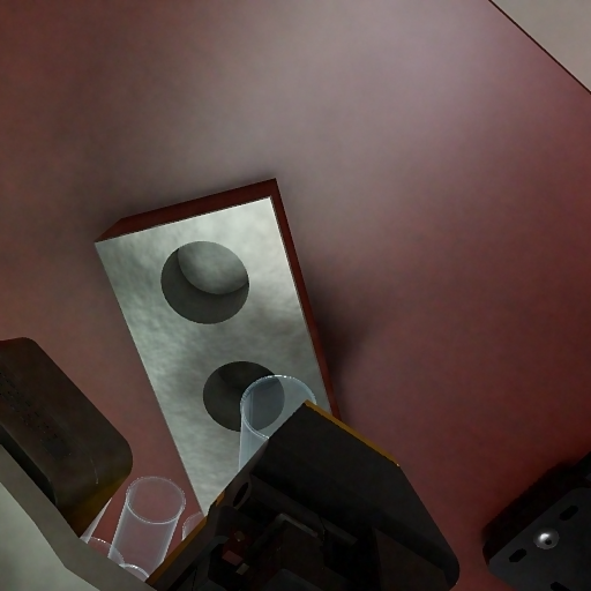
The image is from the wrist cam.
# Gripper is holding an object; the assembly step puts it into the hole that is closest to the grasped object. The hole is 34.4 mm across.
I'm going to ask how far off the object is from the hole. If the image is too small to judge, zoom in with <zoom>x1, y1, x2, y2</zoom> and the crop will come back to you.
<zoom>140, 220, 400, 480</zoom>
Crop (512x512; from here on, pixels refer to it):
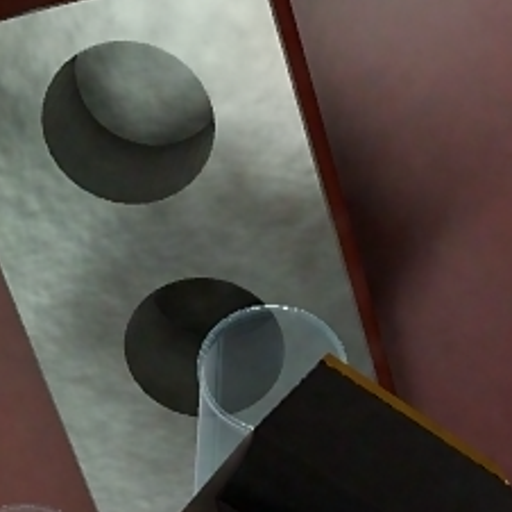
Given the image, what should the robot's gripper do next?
Move the object 15.0 mm to the left and 1.1 mm nearer to the camera. Then push it straight in.
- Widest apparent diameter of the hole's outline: 161 px
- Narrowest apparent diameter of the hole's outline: 139 px
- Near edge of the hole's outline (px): (212, 278)
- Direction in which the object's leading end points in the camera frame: [0.01, -0.37, 0.93]
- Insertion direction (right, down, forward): [0.01, -0.37, 0.93]
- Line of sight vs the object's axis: 33°
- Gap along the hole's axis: 2.9 mm
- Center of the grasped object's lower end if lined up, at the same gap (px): (203, 356)
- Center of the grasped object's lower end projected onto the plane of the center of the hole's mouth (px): (273, 362)
